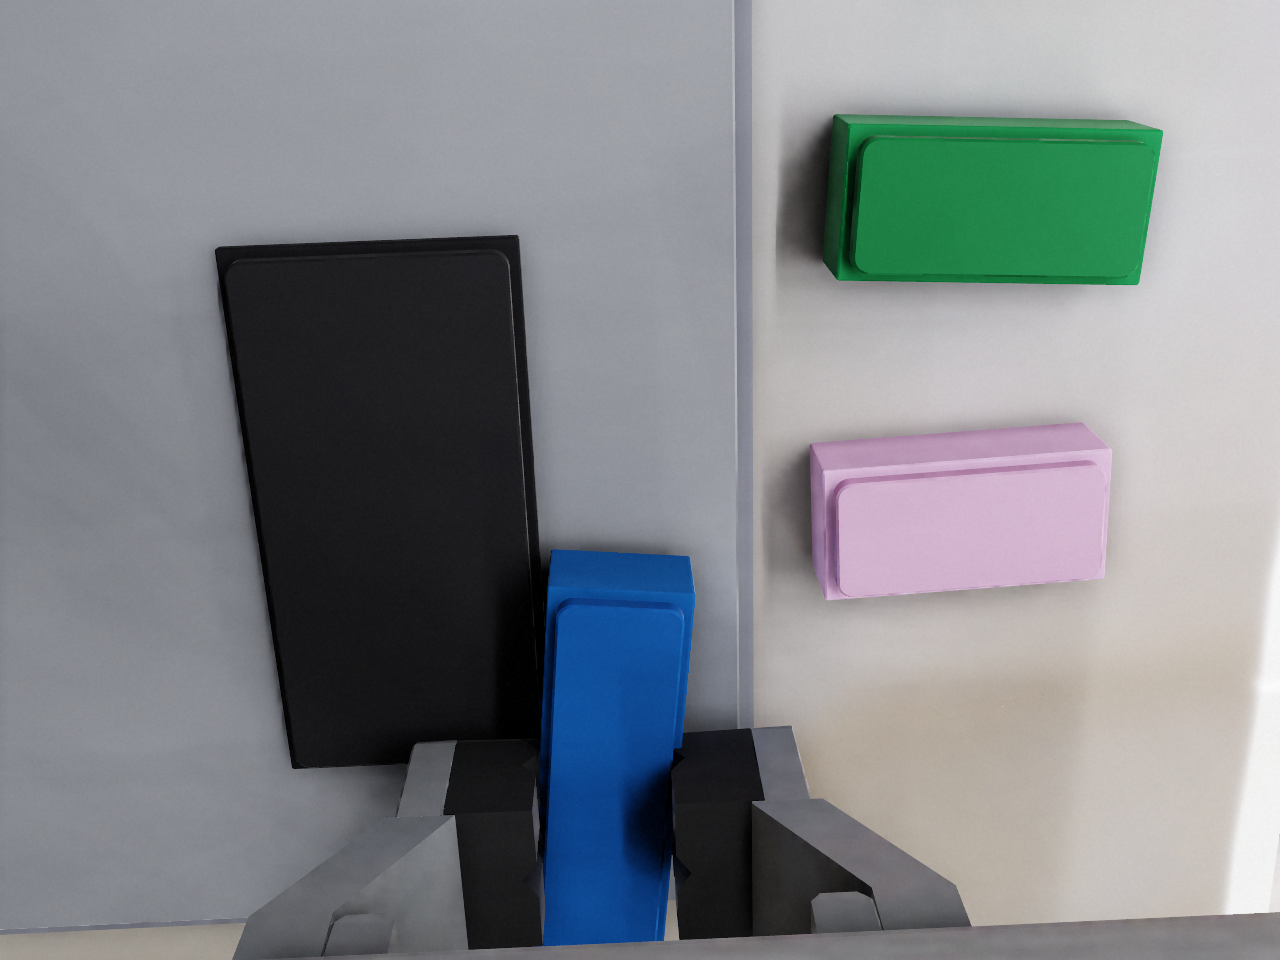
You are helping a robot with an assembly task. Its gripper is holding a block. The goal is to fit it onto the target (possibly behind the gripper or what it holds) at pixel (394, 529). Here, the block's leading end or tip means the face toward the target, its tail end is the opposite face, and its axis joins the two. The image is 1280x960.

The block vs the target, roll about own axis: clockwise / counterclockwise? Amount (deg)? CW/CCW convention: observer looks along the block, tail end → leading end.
6° clockwise

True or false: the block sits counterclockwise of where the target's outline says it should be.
False.

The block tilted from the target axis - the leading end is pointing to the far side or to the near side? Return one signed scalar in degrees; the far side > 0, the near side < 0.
0

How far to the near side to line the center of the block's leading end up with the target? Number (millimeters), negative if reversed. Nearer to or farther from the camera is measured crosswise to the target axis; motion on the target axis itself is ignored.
+23

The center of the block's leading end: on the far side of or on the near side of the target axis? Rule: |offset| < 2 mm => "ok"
far side

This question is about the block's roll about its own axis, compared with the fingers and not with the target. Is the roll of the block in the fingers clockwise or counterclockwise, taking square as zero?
clockwise
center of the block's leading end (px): (608, 734)
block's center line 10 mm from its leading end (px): (608, 782)
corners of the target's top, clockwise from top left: (218, 260), (509, 249), (544, 759), (294, 771)
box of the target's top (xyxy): [218, 249, 544, 771]
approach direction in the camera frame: [-0.03, -0.36, 0.93]
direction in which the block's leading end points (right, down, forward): [-0.02, -0.37, 0.93]

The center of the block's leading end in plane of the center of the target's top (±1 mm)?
yes
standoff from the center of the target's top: 0 mm
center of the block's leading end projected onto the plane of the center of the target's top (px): (608, 733)
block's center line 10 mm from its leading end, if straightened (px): (609, 781)
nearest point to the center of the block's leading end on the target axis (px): (393, 530)
